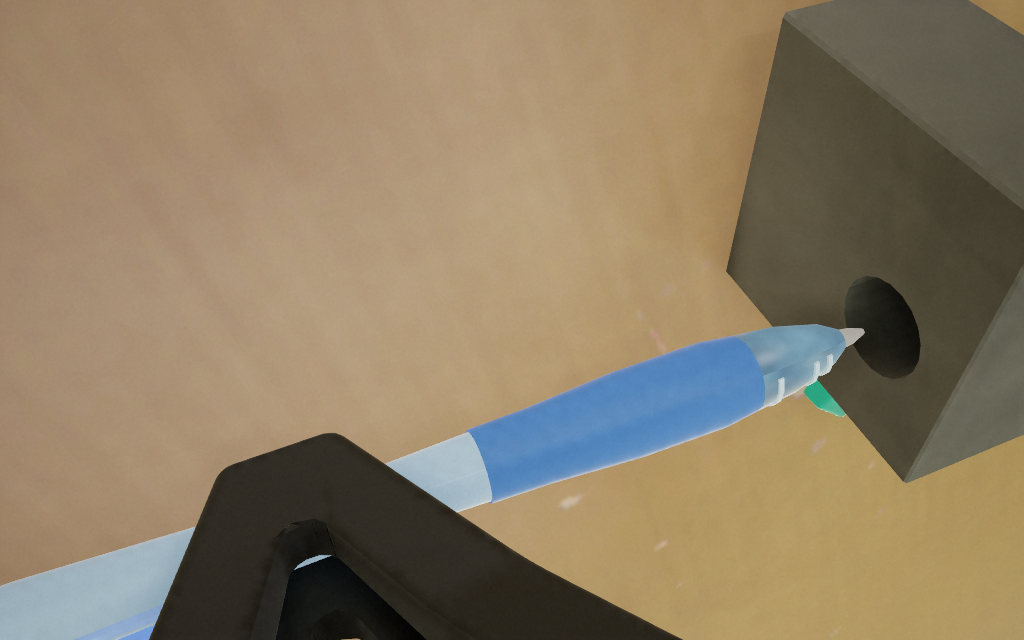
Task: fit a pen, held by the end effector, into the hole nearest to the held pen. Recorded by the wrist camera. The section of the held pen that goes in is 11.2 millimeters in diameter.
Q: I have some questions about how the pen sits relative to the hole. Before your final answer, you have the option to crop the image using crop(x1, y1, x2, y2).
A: crop(534, 0, 1024, 490)
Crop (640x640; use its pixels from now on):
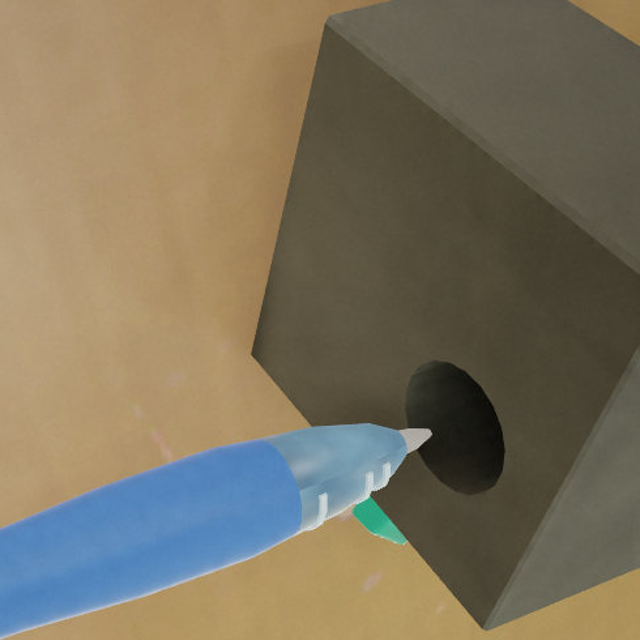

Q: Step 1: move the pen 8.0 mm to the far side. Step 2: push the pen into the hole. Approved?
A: Yes. It's already straight, so go ahead.

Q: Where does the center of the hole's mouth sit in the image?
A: (452, 428)

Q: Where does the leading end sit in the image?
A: (429, 432)

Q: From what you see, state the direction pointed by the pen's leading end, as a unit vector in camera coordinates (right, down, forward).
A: [0.92, -0.29, 0.25]

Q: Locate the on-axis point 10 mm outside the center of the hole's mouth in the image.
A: (378, 454)

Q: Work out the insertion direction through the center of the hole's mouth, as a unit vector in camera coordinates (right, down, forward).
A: [0.92, -0.29, 0.26]

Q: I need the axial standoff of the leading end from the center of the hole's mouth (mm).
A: 8.5 mm

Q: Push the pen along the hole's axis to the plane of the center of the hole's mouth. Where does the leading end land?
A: (495, 409)
